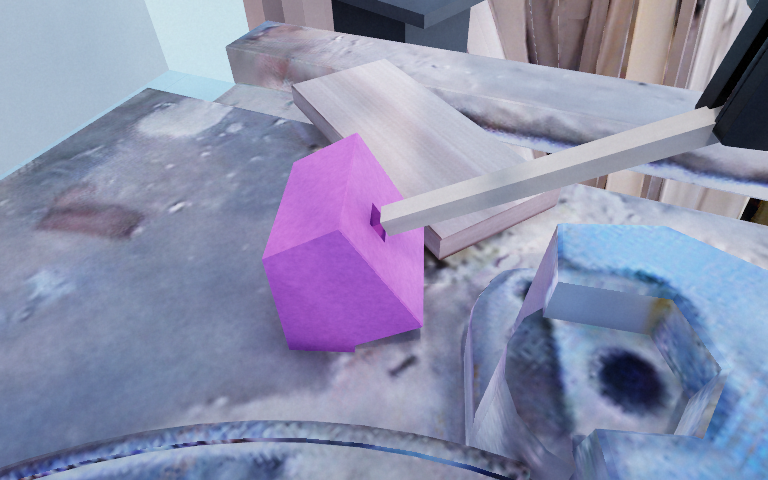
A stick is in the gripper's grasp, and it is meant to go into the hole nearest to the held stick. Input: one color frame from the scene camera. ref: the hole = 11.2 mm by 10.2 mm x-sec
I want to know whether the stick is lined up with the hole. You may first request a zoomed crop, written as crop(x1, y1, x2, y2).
crop(320, 150, 470, 300)
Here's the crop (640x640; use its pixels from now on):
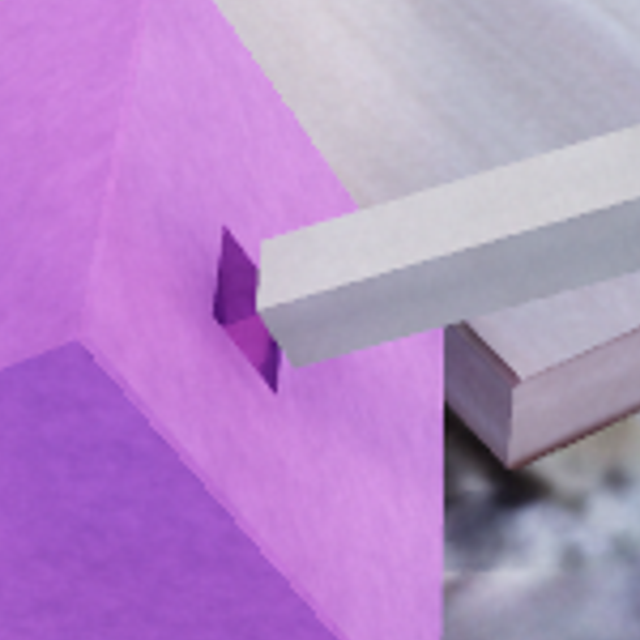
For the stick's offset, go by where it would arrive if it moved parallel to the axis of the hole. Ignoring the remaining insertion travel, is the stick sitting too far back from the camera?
No.
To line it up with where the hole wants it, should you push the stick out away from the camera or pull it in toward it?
Push out
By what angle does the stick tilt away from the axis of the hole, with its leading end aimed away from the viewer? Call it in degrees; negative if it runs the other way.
-4
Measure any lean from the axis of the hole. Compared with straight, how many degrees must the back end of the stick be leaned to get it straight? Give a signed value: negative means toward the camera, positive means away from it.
-4°
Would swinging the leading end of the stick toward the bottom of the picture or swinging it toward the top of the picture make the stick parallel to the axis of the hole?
down
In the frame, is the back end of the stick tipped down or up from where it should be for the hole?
down
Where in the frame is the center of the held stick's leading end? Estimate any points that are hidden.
(277,304)
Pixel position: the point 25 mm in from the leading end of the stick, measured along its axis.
(577,216)
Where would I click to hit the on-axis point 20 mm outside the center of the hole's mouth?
(467,225)
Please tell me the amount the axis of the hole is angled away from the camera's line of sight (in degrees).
67 deg
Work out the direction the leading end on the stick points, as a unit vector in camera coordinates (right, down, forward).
[-0.91, 0.26, 0.33]
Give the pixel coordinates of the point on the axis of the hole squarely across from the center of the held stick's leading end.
(297,291)
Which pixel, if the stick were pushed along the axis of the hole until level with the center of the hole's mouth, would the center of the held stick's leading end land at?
(229,323)
